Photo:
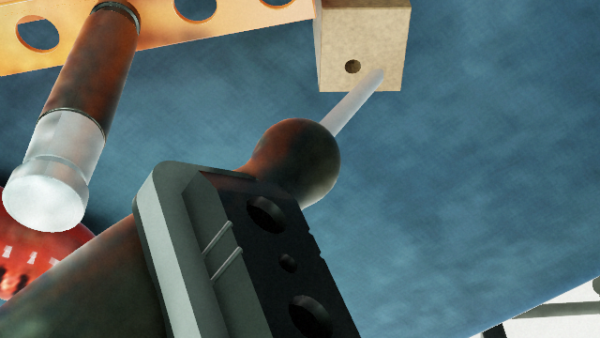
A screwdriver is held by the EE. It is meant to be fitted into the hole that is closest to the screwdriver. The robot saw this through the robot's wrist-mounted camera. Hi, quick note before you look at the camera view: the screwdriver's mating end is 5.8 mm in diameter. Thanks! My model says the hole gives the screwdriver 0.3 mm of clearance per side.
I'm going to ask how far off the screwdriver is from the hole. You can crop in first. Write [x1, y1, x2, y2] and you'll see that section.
[340, 0, 470, 130]
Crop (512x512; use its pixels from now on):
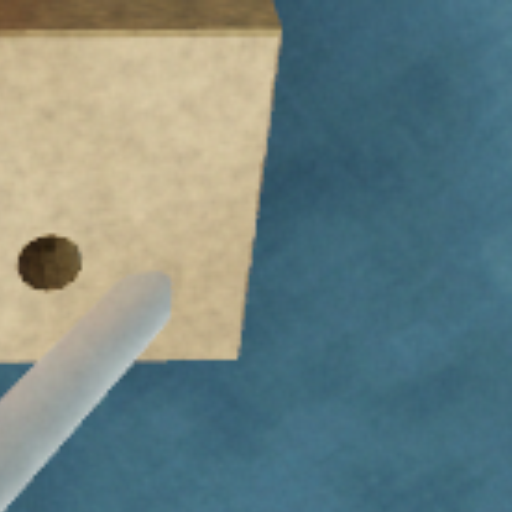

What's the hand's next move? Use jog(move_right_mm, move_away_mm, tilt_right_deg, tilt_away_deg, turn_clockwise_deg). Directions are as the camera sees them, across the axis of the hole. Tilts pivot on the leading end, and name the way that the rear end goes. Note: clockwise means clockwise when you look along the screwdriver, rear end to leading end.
jog(-9.6, 3.6, 17, 22, 0)
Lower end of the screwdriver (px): [158, 284]
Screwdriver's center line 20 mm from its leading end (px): [103, 344]
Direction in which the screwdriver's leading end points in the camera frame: [0.34, -0.38, 0.86]
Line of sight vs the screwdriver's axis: 20 degrees
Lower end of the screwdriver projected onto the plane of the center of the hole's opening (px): [140, 209]
